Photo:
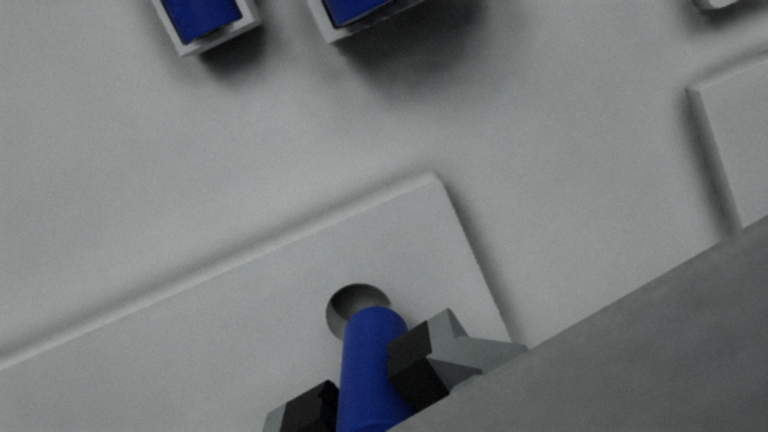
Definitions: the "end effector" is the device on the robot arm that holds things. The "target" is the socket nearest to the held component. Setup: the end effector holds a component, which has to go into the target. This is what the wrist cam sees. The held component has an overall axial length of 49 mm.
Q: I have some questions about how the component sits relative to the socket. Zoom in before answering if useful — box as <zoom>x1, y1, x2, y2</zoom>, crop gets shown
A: <zoom>280, 212, 500, 432</zoom>
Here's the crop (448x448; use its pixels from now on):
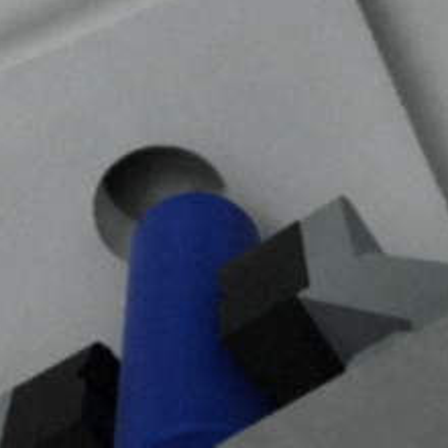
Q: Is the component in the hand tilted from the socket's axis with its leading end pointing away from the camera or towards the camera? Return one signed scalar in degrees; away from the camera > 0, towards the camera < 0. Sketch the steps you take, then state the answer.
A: If it were straight, the component would be seen about 26° from end-on
It's seen about 26° from end-on
Its tail end leans 26 - 26 = 0°
So: 0
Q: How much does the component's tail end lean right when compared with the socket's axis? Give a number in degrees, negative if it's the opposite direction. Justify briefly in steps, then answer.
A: Leading end at (196, 251)
30 mm back along its center line: (199, 386)
If it were straight, that would be at (197, 385)
The difference has a component of 2.1 px right
At about 10.15 px/mm, that's 2.1 / 10.15 = 0.2 mm
Its tail end leans asin(0.2 / 30) = 0° that way
So: 0
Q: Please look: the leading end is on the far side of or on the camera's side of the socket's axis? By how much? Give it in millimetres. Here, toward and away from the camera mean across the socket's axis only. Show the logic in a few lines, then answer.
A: Leading end at (196, 251), socket at (162, 210)
Gap along the axis ≈ 6.3 mm
Pushed straight in, it lands at (195, 229)
Its miss has a component of 18.2 px away from the camera
Scale that way ≈ 7.46 px/mm
Offset = 18.2 / 7.46 = 2.4 mm
So: 2.4 mm to the far side
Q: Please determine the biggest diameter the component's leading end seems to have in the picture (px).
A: 133
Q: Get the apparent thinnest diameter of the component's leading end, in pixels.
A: 120
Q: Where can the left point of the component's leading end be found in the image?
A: (129, 250)
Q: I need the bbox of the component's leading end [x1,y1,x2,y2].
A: [129, 190, 262, 311]
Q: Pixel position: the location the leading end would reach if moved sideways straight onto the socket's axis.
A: (161, 232)
